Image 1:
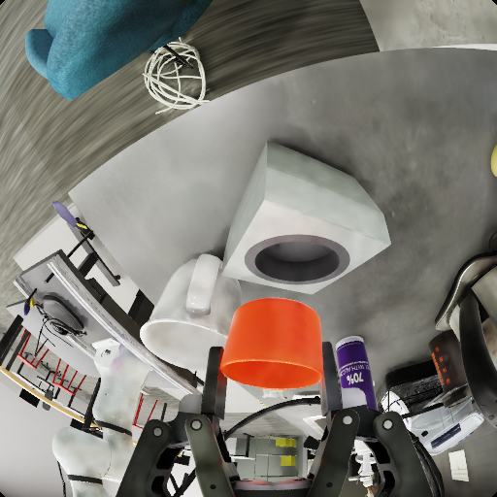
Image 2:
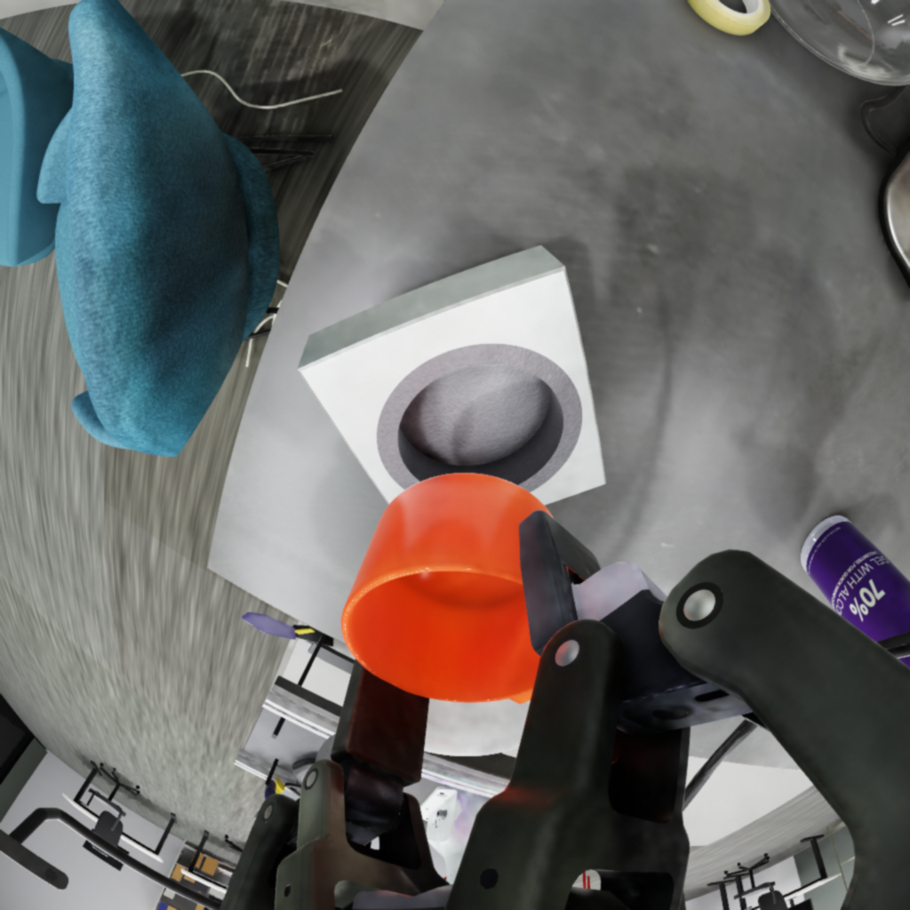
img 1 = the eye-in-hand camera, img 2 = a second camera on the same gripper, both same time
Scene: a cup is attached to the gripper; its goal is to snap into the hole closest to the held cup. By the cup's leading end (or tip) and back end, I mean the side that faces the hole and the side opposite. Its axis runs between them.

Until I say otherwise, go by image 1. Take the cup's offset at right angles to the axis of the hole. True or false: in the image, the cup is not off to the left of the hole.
False
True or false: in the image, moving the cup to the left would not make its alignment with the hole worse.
False
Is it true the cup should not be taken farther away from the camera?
No
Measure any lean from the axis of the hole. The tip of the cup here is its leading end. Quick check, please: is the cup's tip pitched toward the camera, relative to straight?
No
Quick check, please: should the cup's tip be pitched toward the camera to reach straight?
Yes
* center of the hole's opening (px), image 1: (297, 264)
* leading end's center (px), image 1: (276, 320)
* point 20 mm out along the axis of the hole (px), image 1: (296, 293)
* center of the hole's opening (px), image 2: (482, 437)
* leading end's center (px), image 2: (468, 544)
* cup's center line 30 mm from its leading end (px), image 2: (460, 630)
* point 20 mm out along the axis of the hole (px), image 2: (493, 479)
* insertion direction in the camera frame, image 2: [-0.12, -0.66, 0.75]
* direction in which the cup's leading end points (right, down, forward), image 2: [0.08, -0.51, 0.86]
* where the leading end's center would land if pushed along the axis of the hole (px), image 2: (452, 454)
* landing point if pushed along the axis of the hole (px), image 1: (279, 262)
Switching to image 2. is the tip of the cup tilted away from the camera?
yes
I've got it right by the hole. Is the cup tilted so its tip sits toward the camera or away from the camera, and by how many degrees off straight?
Tip away from the camera, 12.6°
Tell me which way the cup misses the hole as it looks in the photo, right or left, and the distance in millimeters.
Left, 11.0 millimeters
